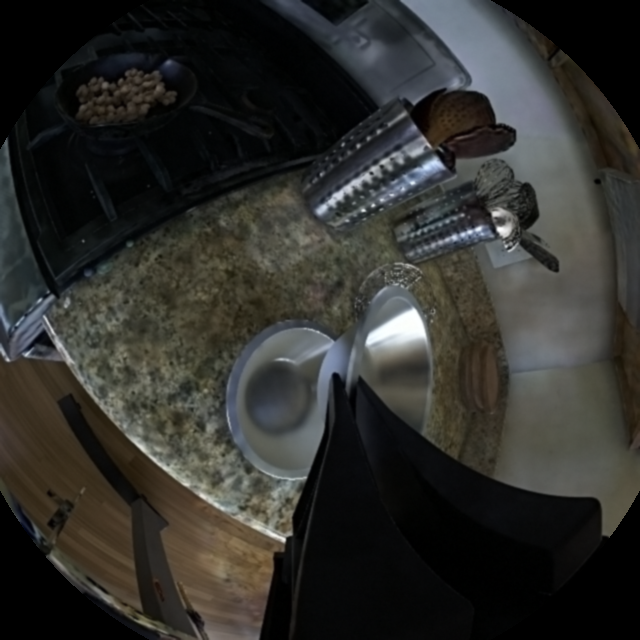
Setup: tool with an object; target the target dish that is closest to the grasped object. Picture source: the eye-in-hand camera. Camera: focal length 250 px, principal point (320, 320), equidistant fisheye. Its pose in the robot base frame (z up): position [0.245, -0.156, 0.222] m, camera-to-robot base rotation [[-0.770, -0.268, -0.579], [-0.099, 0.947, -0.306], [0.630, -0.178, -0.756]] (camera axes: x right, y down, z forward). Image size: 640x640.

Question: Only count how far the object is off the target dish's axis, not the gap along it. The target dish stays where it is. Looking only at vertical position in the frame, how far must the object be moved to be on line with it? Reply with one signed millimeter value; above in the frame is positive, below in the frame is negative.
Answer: -15.2 mm
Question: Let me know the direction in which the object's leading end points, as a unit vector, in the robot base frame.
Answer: [0.19, -0.06, -0.98]
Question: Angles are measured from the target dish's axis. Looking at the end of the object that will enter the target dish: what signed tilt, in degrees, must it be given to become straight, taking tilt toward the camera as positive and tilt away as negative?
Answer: -10.8°
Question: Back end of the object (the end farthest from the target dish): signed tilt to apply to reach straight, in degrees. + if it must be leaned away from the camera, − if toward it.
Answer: -10.8°
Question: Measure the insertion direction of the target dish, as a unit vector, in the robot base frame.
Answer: [0.00, 0.00, -1.00]
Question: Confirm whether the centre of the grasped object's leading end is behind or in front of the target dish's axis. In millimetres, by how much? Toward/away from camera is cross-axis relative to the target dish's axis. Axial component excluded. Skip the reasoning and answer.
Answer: 11.7 mm behind
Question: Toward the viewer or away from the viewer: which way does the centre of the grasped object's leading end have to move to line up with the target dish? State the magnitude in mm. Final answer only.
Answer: 11.7 mm toward
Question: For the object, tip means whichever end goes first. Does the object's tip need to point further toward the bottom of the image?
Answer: Yes
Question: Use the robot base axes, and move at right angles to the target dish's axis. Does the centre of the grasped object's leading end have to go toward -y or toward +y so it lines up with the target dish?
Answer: +y
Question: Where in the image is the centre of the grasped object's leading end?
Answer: (347, 385)
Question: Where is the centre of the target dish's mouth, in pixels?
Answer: (307, 401)
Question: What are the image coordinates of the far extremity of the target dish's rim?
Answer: (357, 403)
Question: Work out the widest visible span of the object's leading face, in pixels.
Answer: 95
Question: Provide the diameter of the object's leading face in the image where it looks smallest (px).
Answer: 54
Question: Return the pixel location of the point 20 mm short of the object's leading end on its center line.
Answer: (370, 387)
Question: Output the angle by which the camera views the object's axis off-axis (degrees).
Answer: 56.0
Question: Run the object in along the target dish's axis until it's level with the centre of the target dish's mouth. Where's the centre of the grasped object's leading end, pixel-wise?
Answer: (319, 384)
